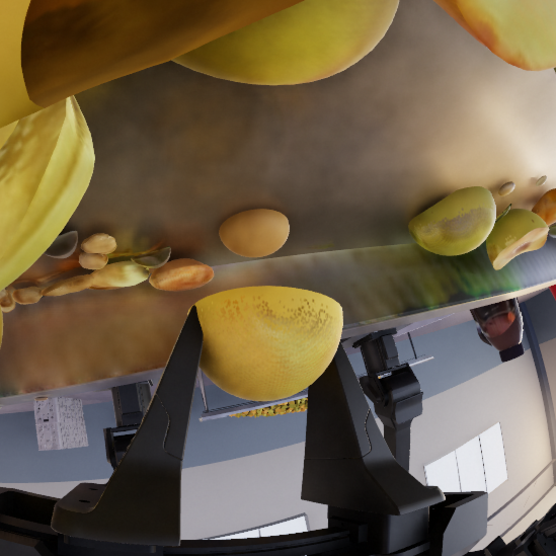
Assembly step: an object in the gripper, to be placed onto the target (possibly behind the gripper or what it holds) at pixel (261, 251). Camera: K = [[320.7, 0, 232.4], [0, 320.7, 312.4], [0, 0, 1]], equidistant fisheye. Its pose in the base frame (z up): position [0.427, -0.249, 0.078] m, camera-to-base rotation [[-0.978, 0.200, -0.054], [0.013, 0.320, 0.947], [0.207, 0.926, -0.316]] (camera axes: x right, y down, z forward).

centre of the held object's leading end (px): (265, 320)
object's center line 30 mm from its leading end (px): (263, 400)
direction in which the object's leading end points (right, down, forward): [0.06, -0.93, 0.36]
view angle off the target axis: 62°
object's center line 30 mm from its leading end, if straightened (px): (284, 398)
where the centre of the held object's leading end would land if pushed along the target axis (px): (246, 248)
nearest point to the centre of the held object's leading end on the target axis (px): (280, 321)
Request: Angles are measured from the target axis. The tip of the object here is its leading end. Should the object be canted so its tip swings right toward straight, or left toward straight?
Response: Left
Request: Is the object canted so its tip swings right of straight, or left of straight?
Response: Right
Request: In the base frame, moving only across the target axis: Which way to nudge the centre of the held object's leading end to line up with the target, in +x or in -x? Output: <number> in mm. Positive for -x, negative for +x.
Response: +7
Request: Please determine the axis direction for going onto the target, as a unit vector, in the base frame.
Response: [0.00, 0.00, -1.00]
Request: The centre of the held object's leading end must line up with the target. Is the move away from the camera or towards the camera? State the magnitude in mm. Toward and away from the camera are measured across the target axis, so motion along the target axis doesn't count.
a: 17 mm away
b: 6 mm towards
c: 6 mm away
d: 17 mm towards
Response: c
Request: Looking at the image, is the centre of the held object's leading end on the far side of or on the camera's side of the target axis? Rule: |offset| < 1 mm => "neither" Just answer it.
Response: camera's side
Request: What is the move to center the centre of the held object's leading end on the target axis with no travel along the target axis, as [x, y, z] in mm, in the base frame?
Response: [-6.6, 5.4, 0.0]
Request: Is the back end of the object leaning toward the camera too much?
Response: Yes
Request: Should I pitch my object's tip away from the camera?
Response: No.
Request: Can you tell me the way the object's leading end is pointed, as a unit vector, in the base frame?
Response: [-0.26, 0.05, -0.96]
